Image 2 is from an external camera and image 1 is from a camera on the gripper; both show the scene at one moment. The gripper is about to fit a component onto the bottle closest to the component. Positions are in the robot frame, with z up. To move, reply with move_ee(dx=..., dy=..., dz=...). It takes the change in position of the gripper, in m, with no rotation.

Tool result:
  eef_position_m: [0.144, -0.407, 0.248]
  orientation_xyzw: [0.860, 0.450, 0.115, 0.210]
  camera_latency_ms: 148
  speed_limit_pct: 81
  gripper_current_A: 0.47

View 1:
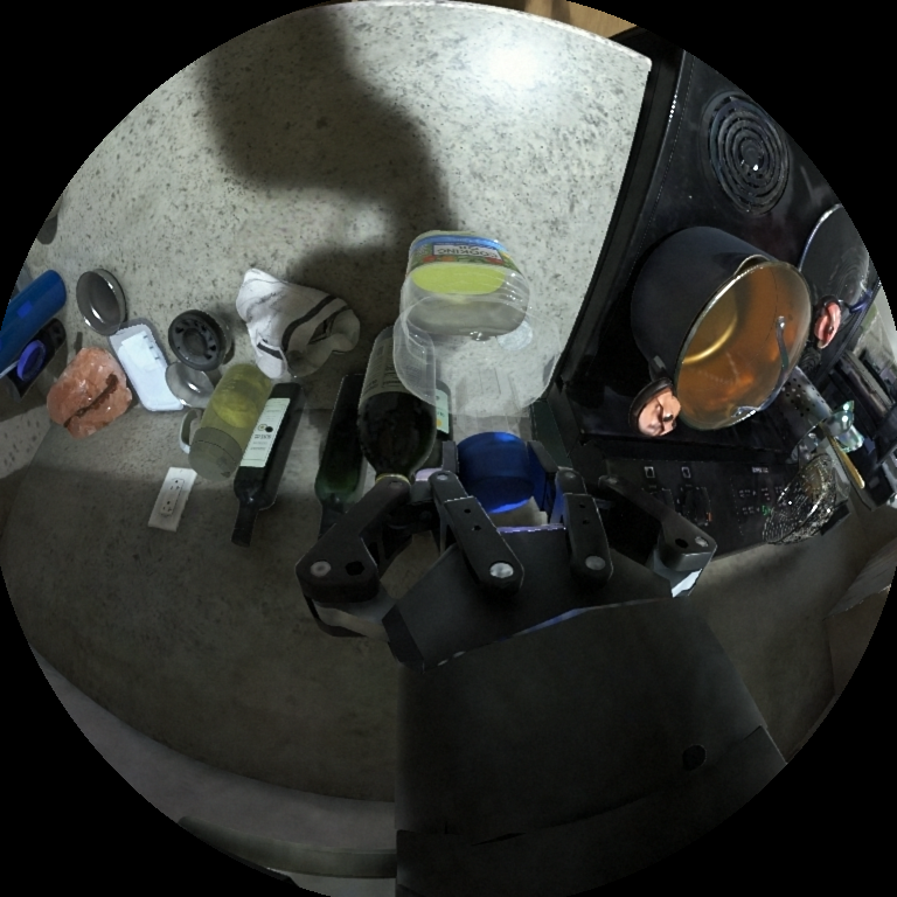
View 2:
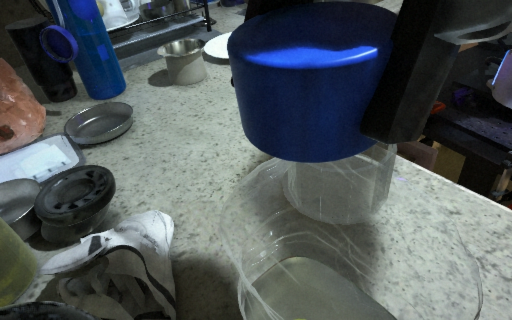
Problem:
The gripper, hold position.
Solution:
move_ee(dx=0.000, dy=0.000, dz=0.000)
